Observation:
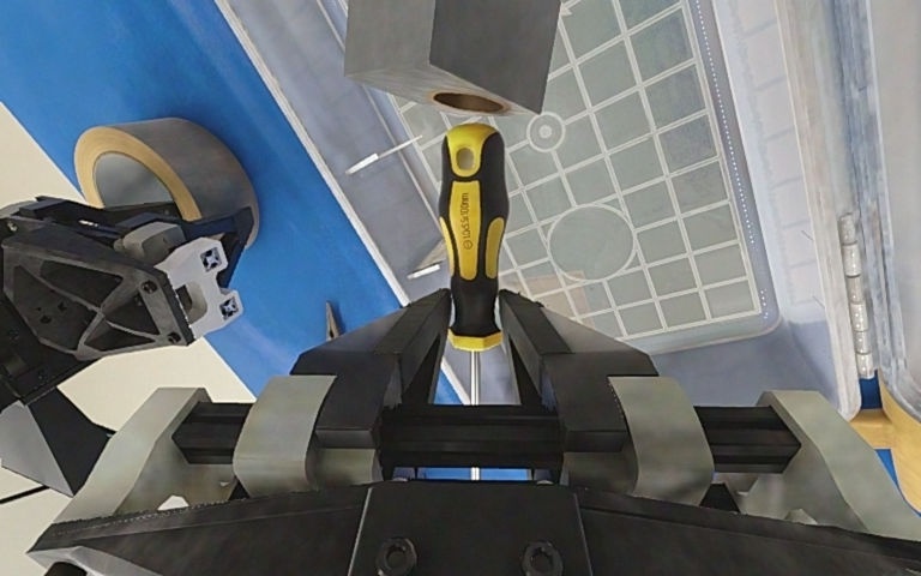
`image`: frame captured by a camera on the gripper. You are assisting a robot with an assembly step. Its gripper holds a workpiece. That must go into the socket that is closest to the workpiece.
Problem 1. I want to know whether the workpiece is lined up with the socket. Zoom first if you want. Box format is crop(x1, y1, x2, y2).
crop(300, 0, 640, 340)
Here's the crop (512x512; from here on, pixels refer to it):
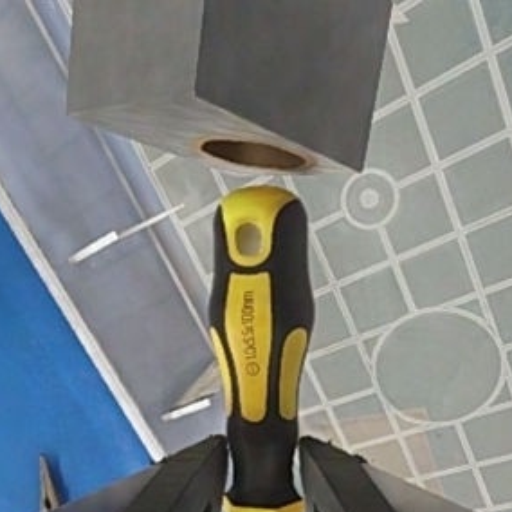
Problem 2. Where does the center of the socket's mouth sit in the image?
(252, 155)
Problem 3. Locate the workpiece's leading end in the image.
(260, 186)
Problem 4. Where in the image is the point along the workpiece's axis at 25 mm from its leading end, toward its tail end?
(260, 290)
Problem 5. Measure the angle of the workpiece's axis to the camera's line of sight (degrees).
79°
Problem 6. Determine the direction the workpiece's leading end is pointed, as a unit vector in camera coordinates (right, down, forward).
[-0.01, -0.98, -0.21]
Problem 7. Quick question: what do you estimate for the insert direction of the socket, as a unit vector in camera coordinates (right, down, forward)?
[0.14, -0.96, -0.24]
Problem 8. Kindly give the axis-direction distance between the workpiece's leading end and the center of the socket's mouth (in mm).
6.9 mm
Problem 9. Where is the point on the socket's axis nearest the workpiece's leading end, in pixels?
(248, 185)
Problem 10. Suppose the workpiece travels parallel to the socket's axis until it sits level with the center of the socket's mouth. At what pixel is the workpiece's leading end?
(264, 156)
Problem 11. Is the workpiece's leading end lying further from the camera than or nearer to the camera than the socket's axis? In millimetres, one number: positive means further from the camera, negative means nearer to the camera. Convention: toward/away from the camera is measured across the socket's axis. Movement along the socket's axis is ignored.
-0.6
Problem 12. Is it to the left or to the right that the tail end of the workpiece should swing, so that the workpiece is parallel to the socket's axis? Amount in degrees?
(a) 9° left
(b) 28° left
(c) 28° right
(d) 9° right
a
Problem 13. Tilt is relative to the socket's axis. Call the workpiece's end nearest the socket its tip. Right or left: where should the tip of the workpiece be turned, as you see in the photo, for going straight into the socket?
right
